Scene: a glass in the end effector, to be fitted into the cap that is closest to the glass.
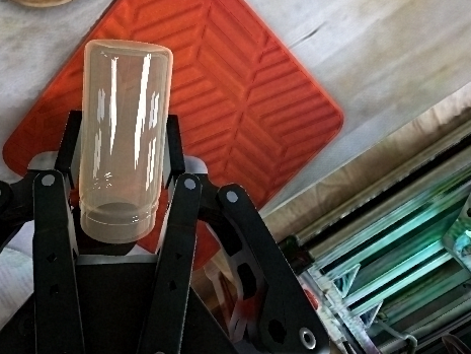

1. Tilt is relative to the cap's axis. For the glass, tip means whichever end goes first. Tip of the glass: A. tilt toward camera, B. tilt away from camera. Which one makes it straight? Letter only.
B

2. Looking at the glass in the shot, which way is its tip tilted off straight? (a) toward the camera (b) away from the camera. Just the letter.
a

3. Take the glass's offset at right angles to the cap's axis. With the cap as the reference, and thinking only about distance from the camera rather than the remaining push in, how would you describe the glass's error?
Closer to the camera than the target

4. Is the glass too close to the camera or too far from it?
Too close

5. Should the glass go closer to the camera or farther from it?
Farther

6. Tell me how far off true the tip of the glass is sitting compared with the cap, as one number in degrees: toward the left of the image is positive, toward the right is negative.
7°

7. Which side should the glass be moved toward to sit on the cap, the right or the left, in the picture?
left

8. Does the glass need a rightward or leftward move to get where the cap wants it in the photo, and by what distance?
Leftward, 10.5 mm

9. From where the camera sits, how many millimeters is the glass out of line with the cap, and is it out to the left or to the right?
10.5 mm, to the right
